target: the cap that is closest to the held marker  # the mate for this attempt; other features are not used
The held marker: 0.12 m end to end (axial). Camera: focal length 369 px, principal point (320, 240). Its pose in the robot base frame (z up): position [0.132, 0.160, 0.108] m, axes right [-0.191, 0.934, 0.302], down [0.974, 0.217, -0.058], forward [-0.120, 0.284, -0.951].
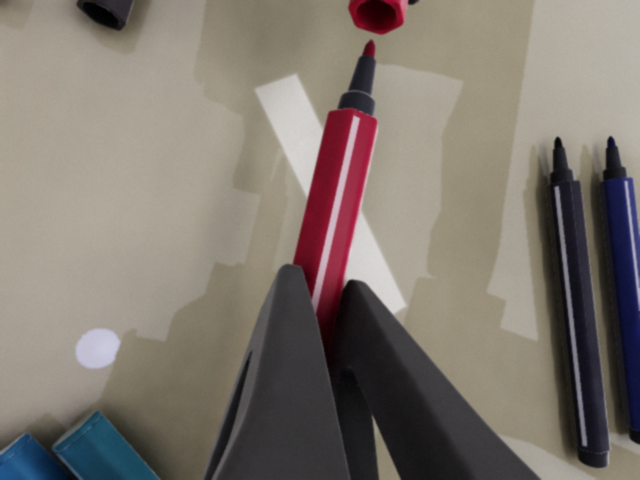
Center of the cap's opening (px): (375, 16)
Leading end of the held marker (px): (371, 39)
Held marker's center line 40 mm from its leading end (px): (328, 230)
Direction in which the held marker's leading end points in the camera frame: [0.22, -0.97, 0.10]
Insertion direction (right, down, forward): [0.20, -0.98, 0.09]
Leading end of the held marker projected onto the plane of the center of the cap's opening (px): (375, 21)
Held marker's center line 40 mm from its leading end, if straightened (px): (333, 231)

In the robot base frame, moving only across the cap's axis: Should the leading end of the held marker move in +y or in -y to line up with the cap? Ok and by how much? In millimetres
-y, 0.6 mm

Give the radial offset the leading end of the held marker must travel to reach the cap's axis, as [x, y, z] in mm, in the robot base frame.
[0.0, -0.6, 1.5]

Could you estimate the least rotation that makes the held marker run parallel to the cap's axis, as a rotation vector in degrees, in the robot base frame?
[0, 0, 1]

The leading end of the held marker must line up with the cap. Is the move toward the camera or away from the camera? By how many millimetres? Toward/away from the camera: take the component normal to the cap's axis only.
Toward, 1.6 mm

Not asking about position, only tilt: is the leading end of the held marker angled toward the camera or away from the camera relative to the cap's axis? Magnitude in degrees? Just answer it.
0 degrees

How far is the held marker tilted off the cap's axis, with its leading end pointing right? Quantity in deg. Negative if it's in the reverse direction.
1

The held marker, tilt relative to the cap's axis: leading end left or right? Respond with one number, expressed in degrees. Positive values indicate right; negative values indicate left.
1
